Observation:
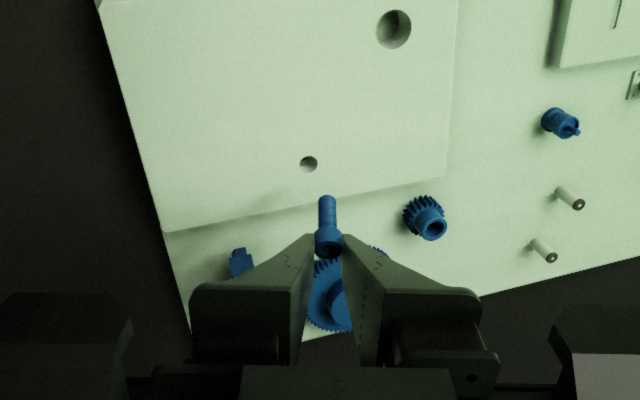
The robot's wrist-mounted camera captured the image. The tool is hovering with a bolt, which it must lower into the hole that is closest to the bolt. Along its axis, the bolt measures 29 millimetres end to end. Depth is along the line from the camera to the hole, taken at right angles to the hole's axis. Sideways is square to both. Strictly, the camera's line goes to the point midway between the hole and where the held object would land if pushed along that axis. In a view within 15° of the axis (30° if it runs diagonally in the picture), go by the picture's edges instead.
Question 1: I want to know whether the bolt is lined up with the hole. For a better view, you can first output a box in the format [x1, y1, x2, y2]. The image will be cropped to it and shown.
[260, 130, 390, 260]
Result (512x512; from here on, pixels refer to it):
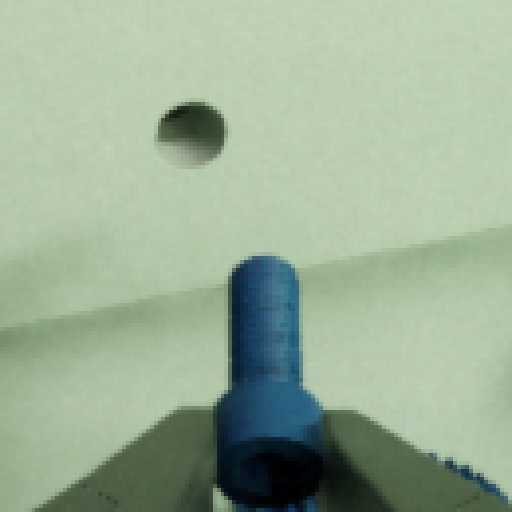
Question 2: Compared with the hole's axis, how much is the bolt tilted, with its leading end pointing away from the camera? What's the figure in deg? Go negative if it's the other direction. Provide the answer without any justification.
-9
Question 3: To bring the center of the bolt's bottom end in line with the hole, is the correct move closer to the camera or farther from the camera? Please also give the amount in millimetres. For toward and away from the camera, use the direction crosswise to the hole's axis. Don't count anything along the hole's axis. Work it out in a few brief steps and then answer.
Leading end at (264, 279), hole at (190, 137)
Gap along the axis ≈ 23.6 mm
Pushed straight in, it lands at (213, 187)
Its miss has a component of 54.8 px farther from the camera
Scale that way ≈ 6.89 px/mm
Offset = 54.8 / 6.89 = 8.0 mm
Answer: closer, 8.0 mm
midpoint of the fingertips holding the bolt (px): (275, 437)
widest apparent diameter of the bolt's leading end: 71 px
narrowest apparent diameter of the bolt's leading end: 48 px
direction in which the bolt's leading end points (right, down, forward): [-0.01, -0.72, 0.69]
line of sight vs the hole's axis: 30°
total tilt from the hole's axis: 21°
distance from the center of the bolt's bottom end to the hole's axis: 8.0 mm
